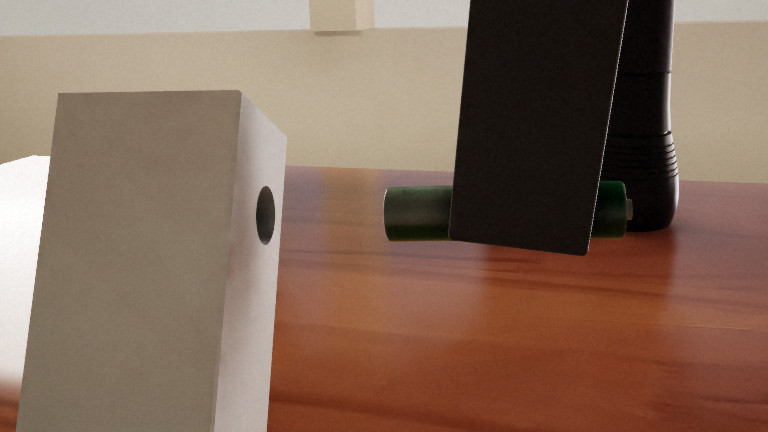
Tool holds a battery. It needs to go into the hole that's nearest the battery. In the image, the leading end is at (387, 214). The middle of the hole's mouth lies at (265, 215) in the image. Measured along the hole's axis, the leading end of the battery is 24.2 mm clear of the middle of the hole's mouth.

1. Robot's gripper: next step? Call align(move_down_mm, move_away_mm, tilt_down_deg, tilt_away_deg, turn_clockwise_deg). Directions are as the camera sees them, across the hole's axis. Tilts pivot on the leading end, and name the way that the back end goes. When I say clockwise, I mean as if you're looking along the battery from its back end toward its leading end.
align(0.4, 0.2, 2, 0, 0)
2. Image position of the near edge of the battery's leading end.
(382, 214)
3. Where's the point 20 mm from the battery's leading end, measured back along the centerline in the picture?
(494, 212)
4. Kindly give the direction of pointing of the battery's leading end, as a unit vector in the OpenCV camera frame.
[-0.98, 0.02, 0.18]
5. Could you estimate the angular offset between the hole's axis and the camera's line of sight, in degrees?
71.4
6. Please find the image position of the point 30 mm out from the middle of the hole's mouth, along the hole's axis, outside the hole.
(418, 217)
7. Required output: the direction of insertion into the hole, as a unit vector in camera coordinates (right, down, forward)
[-0.98, -0.01, 0.18]
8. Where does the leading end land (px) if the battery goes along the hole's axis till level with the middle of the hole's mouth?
(265, 213)
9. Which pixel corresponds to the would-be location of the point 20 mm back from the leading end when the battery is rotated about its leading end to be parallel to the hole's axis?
(494, 215)
